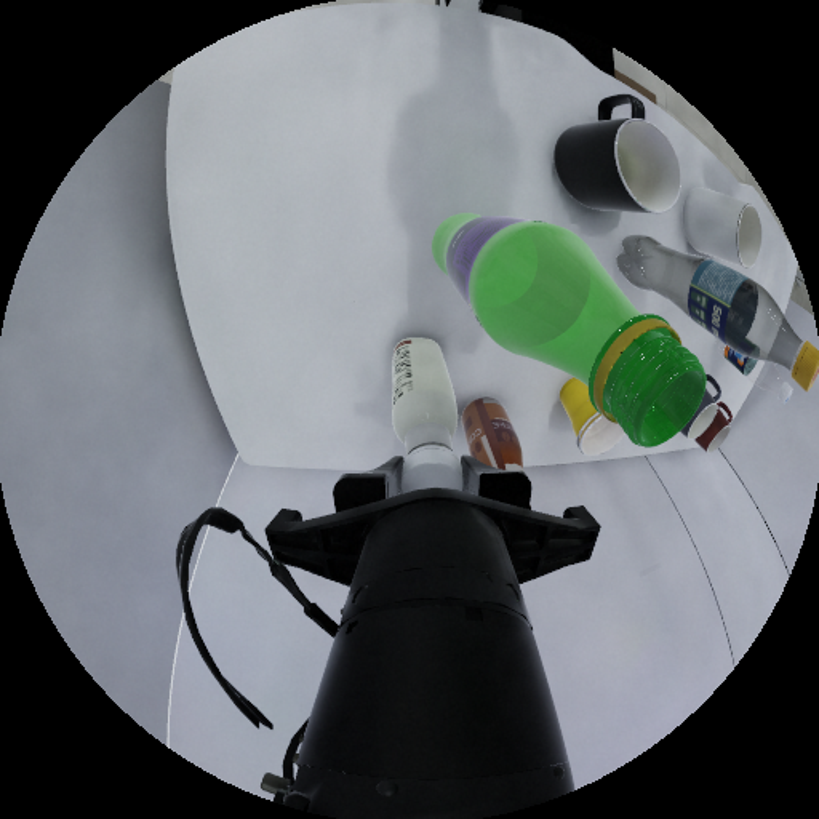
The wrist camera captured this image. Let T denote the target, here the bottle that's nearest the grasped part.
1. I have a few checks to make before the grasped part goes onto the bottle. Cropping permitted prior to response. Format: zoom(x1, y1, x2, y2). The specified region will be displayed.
zoom(350, 380, 510, 540)
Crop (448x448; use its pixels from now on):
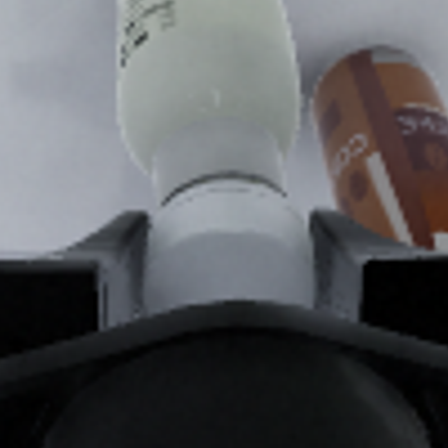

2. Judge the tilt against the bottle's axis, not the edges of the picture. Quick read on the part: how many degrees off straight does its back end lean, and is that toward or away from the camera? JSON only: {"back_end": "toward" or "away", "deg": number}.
{"back_end": "toward", "deg": 16}

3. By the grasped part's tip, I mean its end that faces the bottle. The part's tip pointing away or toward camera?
away
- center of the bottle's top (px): (224, 218)
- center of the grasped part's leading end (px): (229, 251)
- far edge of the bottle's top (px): (229, 259)
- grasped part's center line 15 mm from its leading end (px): (229, 291)
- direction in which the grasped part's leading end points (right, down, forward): [0.06, -0.41, 0.91]
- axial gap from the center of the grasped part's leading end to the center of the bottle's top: 13.5 mm
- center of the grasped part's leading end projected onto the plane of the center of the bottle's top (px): (223, 208)
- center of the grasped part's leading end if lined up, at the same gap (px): (229, 260)
